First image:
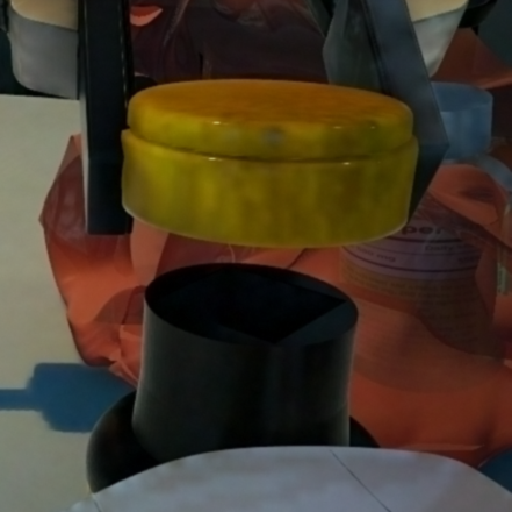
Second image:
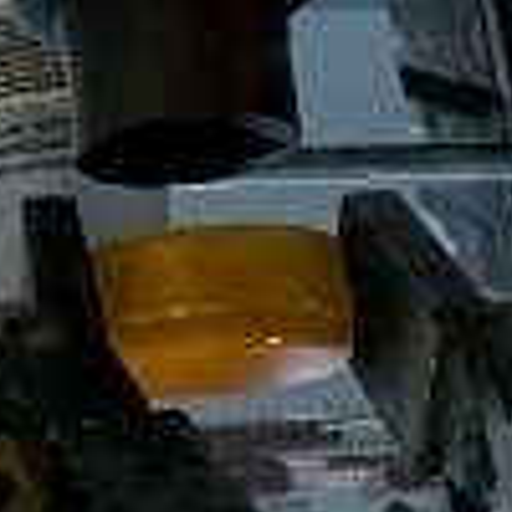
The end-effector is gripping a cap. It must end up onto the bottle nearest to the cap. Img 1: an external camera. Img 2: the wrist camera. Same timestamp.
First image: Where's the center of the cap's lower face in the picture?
(261, 204)

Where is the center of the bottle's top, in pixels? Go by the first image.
(249, 300)

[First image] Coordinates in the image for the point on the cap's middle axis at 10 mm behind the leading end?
(265, 135)

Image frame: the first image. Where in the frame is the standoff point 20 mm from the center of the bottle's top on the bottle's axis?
(260, 171)

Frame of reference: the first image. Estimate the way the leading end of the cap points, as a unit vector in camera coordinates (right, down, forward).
[-0.01, 0.96, 0.26]

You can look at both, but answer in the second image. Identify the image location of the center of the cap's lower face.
(197, 267)

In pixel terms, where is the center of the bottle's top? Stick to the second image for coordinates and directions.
(188, 154)

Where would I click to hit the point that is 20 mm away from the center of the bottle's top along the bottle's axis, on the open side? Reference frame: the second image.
(203, 293)

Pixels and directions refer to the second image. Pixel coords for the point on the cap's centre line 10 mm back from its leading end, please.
(205, 337)

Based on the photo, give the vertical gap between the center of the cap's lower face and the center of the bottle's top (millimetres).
15.8

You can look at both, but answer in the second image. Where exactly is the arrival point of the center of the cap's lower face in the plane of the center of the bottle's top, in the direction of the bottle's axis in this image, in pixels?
(185, 159)

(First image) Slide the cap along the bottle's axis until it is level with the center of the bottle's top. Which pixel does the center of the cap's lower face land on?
(253, 306)

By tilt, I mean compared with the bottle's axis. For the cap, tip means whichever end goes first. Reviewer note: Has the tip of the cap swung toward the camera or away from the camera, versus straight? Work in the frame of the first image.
The tip has swung 2° toward the camera.

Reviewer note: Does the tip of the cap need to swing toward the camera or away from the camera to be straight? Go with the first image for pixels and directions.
The tip needs to swing 2° away from the camera.

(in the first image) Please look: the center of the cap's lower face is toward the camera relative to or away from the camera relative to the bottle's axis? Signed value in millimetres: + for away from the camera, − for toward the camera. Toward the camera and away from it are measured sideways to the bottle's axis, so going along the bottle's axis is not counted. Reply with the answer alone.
-2.2

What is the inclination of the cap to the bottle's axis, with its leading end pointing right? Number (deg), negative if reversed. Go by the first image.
1

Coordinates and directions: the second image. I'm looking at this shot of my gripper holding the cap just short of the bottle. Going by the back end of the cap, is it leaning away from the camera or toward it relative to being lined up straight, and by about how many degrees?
Toward the camera, 2°

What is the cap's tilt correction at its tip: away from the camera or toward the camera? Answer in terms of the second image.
The tip needs 2° toward the camera.
